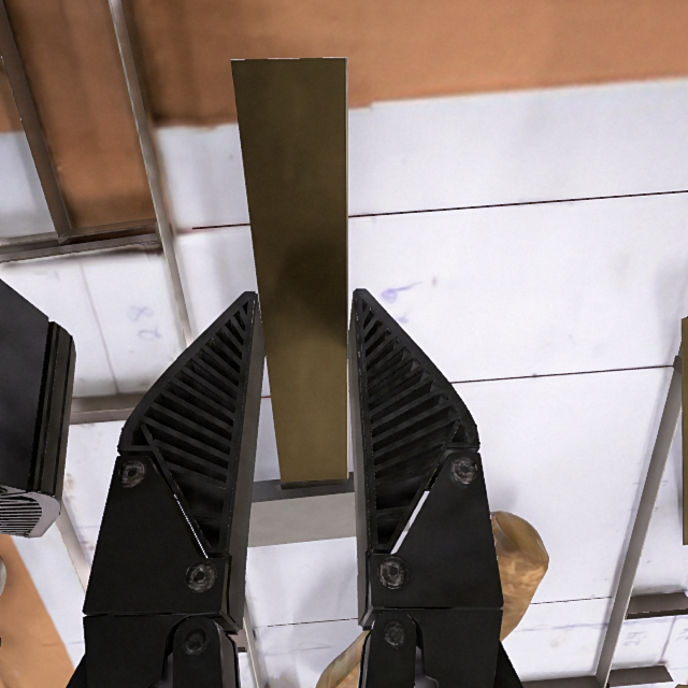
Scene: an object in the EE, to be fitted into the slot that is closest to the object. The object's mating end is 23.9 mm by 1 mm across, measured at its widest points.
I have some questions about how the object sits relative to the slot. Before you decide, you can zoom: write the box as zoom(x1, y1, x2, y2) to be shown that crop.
zoom(190, 280, 430, 520)
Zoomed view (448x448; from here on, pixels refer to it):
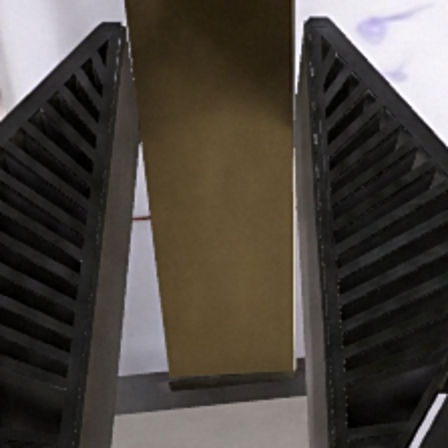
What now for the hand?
Swing the object's tail end 7° to the left and 13° toward the viewer, pivoting on its leading end. Then guide it straight in.
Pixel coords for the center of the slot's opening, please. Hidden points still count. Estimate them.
(233,380)
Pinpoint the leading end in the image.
(232,372)
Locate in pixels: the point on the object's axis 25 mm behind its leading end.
(227,279)
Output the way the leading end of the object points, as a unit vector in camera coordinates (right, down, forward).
[0.01, 0.80, 0.60]
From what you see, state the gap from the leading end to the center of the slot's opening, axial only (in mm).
2.6
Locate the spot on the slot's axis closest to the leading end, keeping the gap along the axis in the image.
(231,374)
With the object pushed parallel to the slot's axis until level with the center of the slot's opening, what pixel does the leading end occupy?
(234,378)
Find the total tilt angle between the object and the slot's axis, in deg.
14
